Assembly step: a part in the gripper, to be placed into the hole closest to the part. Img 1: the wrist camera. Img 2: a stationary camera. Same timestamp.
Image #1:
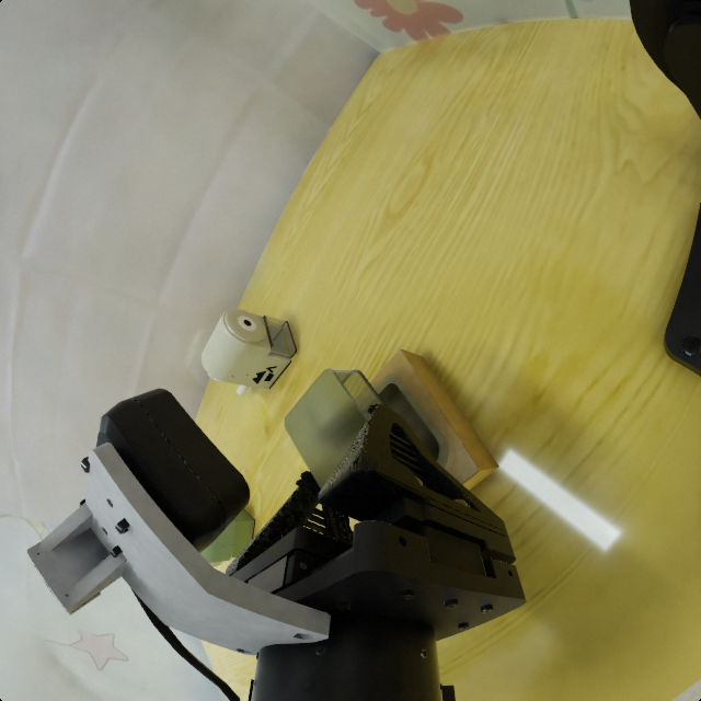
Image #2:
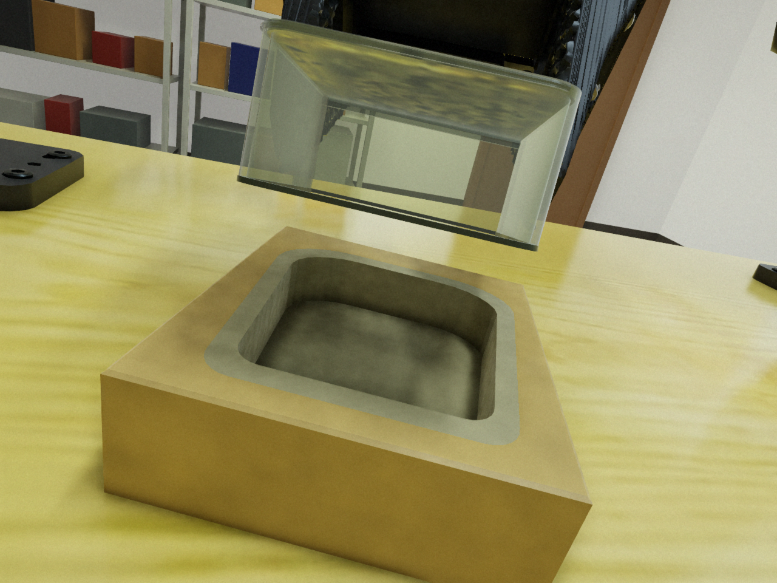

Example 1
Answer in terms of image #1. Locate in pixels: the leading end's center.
[359, 434]

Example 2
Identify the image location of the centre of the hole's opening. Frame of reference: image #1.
[389, 442]

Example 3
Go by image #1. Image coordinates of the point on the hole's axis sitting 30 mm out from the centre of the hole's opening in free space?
[353, 441]

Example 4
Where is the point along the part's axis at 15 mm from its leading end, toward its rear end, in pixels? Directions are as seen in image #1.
[342, 438]

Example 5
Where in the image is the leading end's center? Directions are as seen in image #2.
[396, 214]

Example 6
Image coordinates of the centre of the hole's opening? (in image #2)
[384, 317]

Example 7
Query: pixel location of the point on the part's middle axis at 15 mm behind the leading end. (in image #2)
[413, 140]

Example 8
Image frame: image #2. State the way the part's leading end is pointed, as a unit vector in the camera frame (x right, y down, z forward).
[-0.22, 0.96, 0.18]

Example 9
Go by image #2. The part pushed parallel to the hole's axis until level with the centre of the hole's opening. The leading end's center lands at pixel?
[372, 321]

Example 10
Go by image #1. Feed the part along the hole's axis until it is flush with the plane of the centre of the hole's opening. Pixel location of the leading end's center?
[389, 436]

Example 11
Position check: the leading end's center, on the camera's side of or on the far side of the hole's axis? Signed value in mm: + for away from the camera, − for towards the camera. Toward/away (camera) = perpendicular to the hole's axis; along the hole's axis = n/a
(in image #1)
+0.3

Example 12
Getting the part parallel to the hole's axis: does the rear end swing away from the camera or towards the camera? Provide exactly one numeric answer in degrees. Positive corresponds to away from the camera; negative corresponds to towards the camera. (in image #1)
+9

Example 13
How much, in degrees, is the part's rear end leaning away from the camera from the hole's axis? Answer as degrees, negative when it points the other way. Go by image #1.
-9

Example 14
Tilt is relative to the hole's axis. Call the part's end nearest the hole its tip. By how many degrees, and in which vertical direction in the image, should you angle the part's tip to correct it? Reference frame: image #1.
10° down

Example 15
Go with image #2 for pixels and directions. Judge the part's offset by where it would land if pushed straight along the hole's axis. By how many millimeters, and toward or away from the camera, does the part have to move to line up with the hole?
3.4 mm away from the camera.

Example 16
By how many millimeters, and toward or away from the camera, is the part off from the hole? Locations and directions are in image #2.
3.4 mm toward the camera.
